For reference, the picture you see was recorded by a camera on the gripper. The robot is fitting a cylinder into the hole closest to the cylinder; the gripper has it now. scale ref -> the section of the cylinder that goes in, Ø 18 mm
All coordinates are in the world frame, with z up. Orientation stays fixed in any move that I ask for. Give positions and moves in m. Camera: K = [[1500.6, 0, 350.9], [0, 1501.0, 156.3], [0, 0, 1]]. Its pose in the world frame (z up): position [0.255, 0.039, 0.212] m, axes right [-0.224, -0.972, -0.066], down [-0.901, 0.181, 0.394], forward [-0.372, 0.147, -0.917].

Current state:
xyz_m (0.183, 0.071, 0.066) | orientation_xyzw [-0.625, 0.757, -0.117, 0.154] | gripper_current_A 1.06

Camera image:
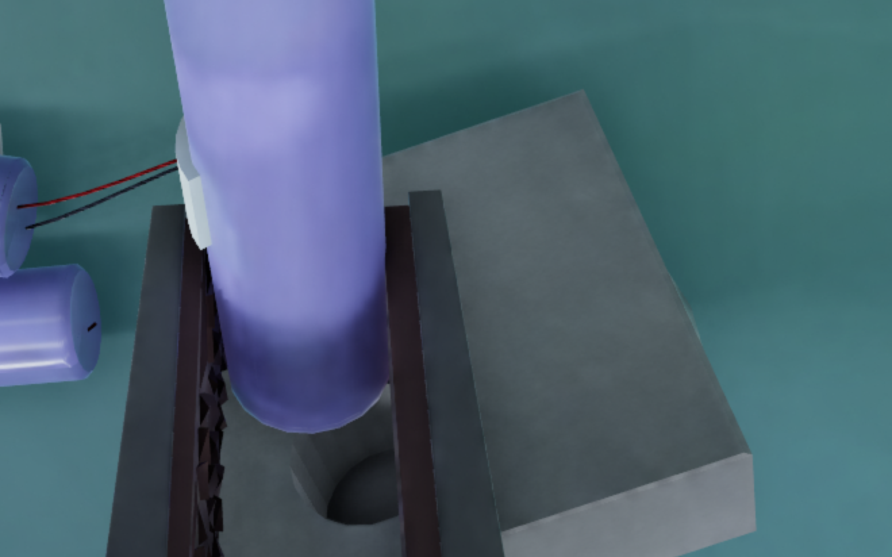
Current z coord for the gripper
0.066 m
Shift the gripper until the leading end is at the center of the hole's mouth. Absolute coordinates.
(0.167, 0.069, 0.059)
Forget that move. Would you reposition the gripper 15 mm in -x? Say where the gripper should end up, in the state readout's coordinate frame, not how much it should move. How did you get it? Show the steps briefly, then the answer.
Now at (0.183, 0.071, 0.066)
Move by (-0.015, 0.000, 0.000)
x: 0.183 - 0.015 = 0.168
y: 0.071 + 0.000 = 0.071
z: 0.066 + 0.000 = 0.066
So: (0.168, 0.071, 0.066)
